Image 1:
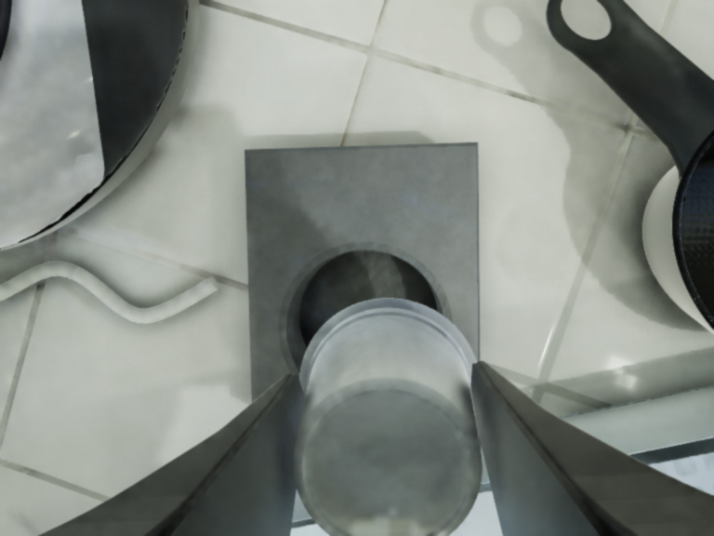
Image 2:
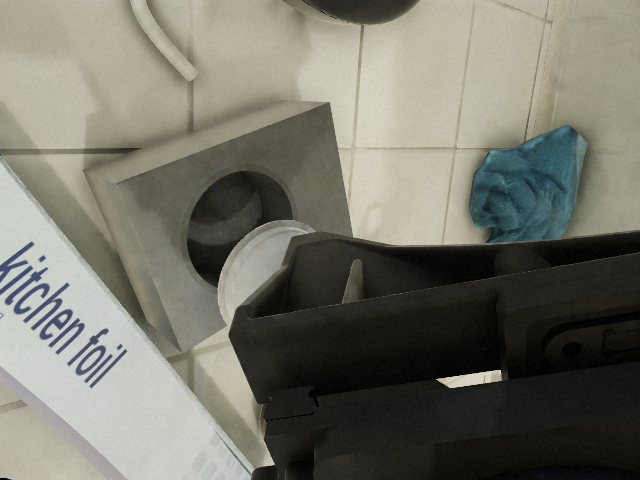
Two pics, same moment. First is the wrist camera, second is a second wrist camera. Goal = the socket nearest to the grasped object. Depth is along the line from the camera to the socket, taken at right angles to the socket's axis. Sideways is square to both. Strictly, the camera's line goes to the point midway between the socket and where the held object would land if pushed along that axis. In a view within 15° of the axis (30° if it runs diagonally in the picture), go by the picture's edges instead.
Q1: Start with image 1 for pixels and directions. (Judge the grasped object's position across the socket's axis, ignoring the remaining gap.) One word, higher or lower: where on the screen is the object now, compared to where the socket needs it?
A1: lower

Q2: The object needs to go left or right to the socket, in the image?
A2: Left

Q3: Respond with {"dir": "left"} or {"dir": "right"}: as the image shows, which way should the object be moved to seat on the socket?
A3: {"dir": "left"}

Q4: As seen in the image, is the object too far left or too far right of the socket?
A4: Too far right

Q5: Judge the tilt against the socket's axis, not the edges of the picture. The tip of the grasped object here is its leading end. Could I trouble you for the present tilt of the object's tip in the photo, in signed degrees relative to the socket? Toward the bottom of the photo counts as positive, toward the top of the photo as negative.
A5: -6°

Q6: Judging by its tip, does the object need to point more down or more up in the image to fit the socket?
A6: down
